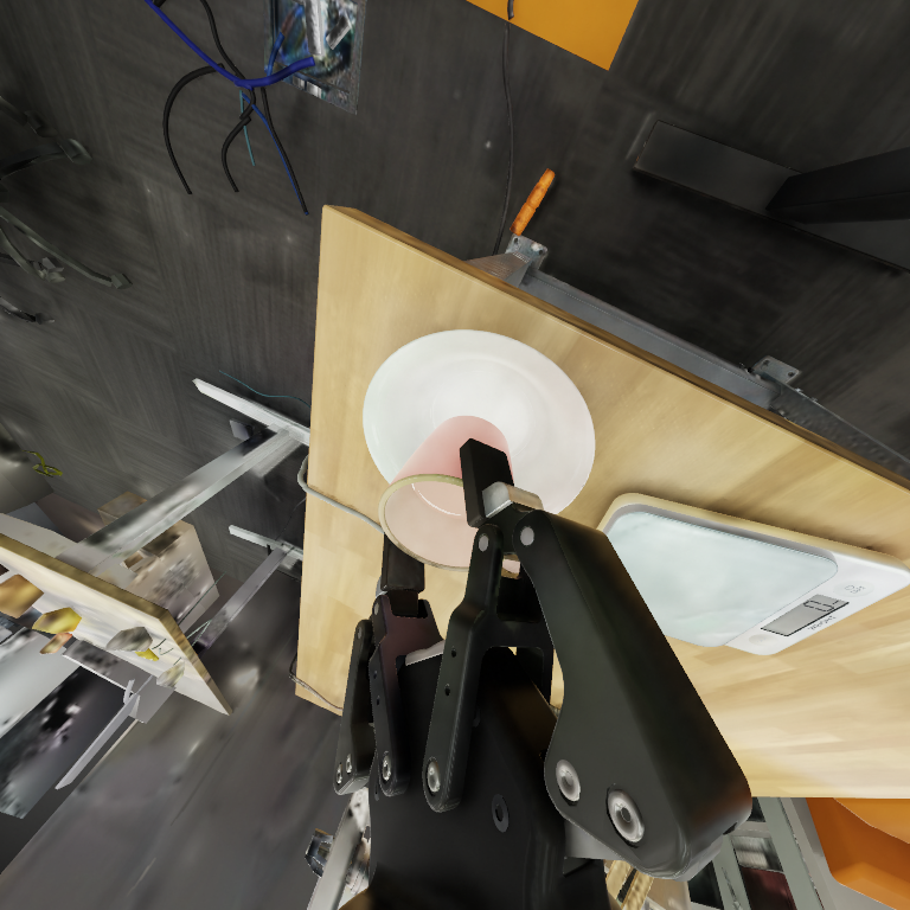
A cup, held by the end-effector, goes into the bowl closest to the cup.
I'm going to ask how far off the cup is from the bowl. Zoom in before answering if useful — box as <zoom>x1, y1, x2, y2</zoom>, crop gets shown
<zoom>240, 110, 730, 600</zoom>
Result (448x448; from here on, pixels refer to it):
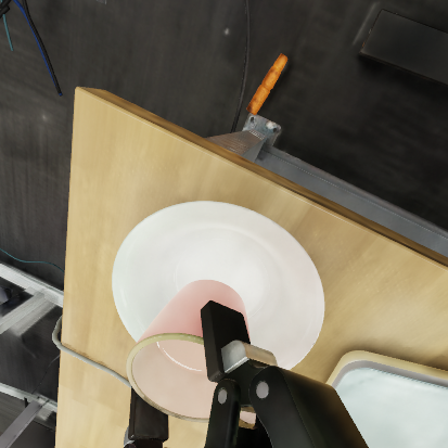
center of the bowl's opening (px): (208,313)
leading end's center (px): (209,309)
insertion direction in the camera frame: [0.26, -0.57, 0.78]
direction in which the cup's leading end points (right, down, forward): [0.21, -0.59, 0.78]
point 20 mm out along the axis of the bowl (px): (201,329)
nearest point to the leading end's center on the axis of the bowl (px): (205,321)
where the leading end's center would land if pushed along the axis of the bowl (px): (213,301)
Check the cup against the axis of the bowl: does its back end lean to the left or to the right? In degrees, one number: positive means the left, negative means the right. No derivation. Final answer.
-3
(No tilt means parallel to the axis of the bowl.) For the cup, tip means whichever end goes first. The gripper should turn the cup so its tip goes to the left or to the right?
So the tip goes to the right.
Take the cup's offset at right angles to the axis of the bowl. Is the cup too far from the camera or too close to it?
Too close to the camera, by 11.3 mm.
